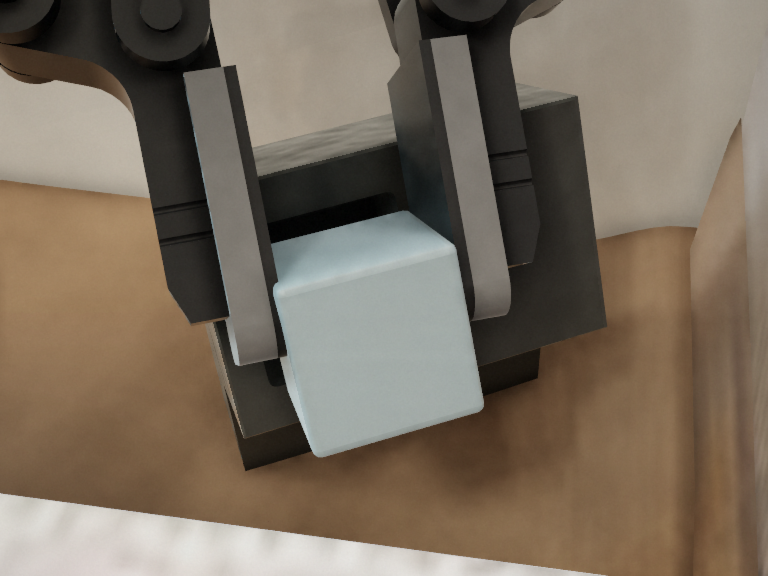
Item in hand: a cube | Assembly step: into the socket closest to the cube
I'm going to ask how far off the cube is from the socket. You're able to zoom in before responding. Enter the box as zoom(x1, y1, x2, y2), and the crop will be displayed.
zoom(150, 110, 500, 460)
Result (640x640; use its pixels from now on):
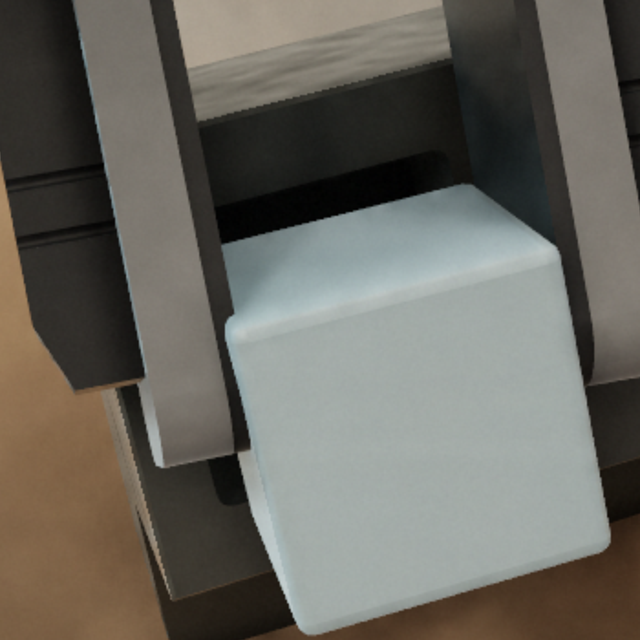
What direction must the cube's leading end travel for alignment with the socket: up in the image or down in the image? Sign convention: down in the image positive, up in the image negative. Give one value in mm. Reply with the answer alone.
0
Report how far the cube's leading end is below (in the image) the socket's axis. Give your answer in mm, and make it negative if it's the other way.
0
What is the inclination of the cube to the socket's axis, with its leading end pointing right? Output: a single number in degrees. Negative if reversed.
2.9
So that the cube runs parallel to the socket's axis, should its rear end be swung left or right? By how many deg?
Right, 2.9°
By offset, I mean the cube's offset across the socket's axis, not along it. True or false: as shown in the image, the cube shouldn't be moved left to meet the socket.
False
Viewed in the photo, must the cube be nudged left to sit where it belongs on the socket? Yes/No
Yes
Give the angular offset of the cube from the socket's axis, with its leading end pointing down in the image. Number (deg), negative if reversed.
0.9
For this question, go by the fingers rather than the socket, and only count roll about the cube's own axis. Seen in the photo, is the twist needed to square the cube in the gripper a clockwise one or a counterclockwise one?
It's a clockwise twist.
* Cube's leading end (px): (362,352)
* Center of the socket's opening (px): (332,330)
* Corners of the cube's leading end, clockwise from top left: (186,249), (473,177), (525,447), (253,522)
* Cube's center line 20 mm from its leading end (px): (417,427)
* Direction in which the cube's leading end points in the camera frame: [-0.23, -0.26, 0.94]
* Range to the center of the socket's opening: 16.0 cm
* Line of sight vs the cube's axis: 19.8°
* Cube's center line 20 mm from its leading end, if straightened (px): (430,430)
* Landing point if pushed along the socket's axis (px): (339,325)
